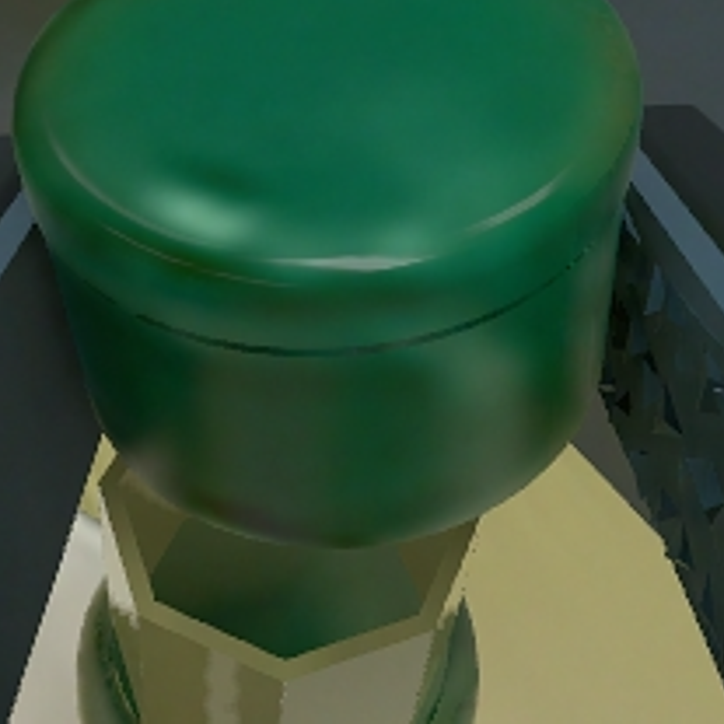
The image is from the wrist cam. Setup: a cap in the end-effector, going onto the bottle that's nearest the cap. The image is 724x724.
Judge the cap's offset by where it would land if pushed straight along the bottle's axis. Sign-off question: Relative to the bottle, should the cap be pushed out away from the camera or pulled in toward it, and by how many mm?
In toward the camera, 2.2 mm
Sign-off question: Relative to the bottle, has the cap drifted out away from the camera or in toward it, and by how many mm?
Out away from the camera, 2.2 mm
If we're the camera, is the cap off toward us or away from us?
away from us
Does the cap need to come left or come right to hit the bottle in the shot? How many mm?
Left, 2.4 mm
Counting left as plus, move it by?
2.4 mm
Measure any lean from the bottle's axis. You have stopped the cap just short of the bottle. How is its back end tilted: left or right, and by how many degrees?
Left, 7°
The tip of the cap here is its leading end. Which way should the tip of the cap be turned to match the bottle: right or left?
Left
